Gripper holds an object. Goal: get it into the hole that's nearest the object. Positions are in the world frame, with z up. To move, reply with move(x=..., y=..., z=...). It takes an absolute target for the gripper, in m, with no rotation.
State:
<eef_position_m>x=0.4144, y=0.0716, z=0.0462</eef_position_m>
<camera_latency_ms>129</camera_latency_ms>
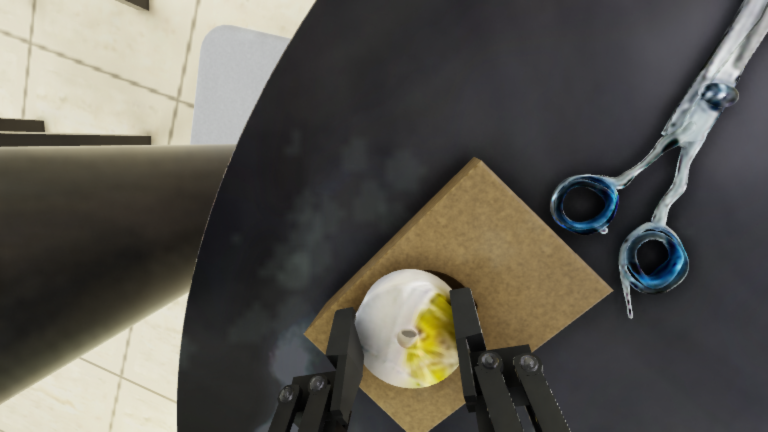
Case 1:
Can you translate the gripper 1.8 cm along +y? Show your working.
Now at x=0.4144, y=0.0716, z=0.0462
Move by x=0.0000, y=0.0180, z=0.0000
x: 0.4144 + 0.0000 = 0.4144
y: 0.0716 + 0.0180 = 0.0896
z: 0.0462 + 0.0000 = 0.0462
Answer: move(x=0.4144, y=0.0896, z=0.0462)

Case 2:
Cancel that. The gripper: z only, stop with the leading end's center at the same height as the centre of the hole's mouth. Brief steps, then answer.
Now at x=0.4144, y=0.0716, z=0.0462
Move by x=0.0000, y=0.0000, z=-0.0011
x: 0.4144 + 0.0000 = 0.4144
y: 0.0716 + 0.0000 = 0.0716
z: 0.0462 - 0.0011 = 0.0451
Answer: move(x=0.4144, y=0.0716, z=0.0451)
